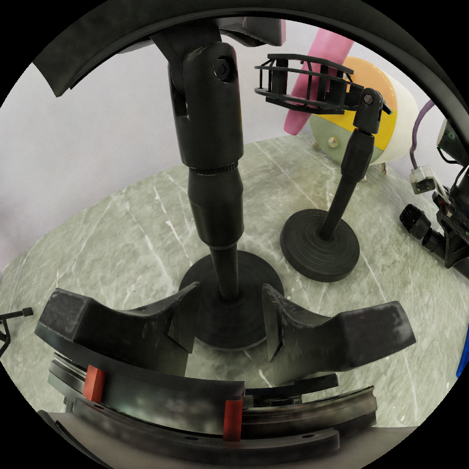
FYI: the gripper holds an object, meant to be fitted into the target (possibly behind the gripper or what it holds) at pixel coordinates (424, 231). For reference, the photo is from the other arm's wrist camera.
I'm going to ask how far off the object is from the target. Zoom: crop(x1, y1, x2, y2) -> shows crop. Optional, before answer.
crop(369, 190, 469, 290)
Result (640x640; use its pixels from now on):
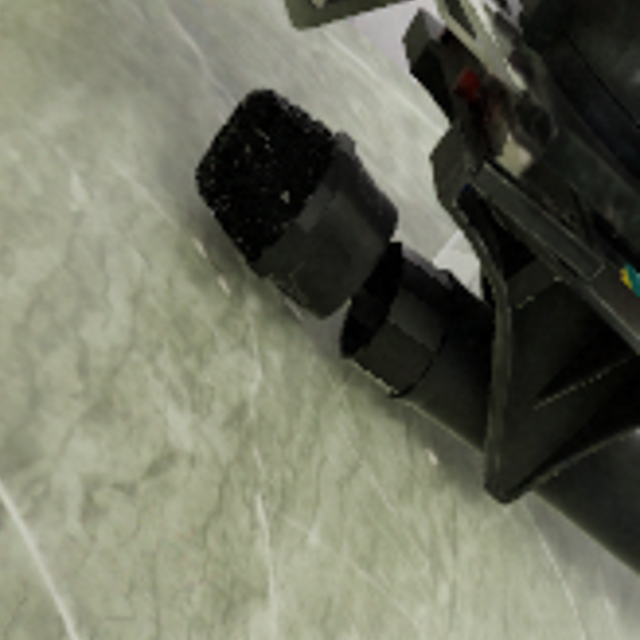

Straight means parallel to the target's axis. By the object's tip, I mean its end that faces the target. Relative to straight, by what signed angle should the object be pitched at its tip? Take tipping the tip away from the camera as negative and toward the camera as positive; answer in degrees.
-8°

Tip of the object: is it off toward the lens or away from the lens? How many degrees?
Toward the lens, 8°

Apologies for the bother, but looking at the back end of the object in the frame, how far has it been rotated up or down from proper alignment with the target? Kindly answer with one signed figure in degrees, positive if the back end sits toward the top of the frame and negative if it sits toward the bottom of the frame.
+12°

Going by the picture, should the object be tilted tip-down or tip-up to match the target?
tip-up

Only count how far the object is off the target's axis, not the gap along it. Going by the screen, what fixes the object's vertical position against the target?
Bring it higher
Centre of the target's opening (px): (357, 264)
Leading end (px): (370, 299)
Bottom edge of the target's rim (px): (316, 318)
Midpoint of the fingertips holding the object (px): (477, 429)
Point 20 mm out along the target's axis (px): (400, 311)
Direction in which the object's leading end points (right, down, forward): [-0.72, -0.45, 0.53]
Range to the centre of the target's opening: 39.0 cm
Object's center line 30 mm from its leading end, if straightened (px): (432, 370)
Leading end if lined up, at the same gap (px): (378, 287)
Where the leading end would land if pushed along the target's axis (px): (349, 276)
